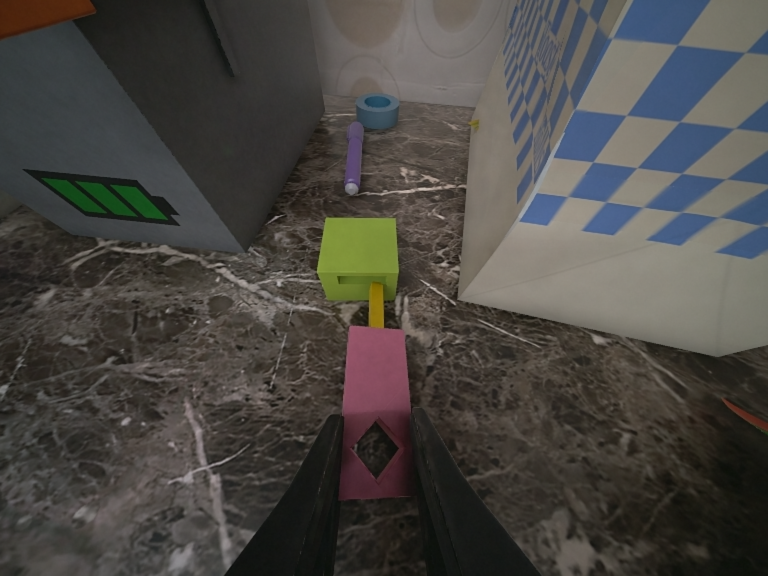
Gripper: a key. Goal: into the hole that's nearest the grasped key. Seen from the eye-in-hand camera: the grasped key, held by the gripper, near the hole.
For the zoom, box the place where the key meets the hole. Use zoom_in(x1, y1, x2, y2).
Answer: zoom_in(230, 240, 540, 550)
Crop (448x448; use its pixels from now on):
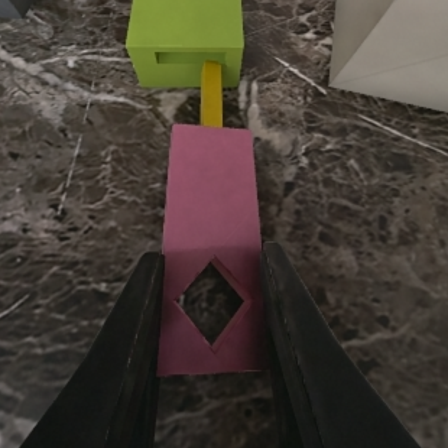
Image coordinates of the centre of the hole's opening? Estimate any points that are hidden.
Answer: [191, 58]
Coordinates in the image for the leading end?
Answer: [211, 63]
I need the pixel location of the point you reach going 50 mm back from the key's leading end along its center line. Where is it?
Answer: [211, 184]
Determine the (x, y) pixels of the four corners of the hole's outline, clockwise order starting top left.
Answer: [154, 52], [227, 52], [226, 64], [157, 64]
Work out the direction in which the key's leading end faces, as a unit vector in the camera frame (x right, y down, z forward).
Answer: [-0.02, -0.80, 0.61]
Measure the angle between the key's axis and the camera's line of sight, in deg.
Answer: 52°
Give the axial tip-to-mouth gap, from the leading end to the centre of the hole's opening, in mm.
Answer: 0.8 mm
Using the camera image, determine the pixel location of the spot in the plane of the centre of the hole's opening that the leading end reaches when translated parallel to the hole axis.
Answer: [211, 61]
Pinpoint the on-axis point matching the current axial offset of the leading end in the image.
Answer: [191, 59]
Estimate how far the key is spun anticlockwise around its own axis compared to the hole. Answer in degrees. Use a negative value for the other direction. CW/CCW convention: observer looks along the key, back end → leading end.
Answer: -11
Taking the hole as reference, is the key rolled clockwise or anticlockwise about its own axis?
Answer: Clockwise
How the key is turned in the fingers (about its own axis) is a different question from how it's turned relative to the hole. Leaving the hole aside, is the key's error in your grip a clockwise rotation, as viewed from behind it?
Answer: Yes
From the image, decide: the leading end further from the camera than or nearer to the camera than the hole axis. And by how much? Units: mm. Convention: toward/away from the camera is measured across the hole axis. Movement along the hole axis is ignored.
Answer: Further, 2.3 mm
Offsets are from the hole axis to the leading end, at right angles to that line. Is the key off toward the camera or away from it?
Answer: away
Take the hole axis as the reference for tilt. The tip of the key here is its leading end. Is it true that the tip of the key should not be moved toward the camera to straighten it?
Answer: No
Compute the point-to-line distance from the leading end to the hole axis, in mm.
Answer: 8.5 mm
